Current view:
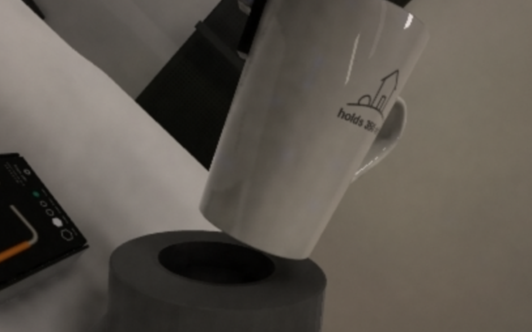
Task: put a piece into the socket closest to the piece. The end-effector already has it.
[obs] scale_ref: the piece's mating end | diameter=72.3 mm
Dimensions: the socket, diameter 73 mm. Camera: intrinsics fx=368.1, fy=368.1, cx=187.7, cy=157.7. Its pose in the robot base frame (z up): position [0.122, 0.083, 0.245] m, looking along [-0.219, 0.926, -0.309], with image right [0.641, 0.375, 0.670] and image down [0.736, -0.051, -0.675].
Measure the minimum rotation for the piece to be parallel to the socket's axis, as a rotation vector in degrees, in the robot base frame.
[1, -18, 1]
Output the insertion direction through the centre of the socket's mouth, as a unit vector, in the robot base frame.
[0.67, 0.00, -0.74]
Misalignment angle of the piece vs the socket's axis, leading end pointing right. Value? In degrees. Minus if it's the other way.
-18
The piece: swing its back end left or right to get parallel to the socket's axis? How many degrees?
Left, 18°
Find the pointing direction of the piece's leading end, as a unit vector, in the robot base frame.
[0.41, -0.03, -0.91]
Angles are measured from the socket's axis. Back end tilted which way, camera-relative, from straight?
Toward the camera.
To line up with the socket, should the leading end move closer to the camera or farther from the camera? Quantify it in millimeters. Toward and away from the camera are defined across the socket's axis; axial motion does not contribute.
Can't tell exactly from this view: probably between 4 mm farther and 15 mm farther. A closer look or another angle would help.
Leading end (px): [252, 227]
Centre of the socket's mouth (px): [215, 259]
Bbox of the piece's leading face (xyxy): [197, 200, 309, 260]
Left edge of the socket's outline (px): [159, 252]
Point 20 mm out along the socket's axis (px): [218, 228]
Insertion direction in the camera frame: [-0.06, 0.99, 0.08]
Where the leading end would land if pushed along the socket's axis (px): [249, 267]
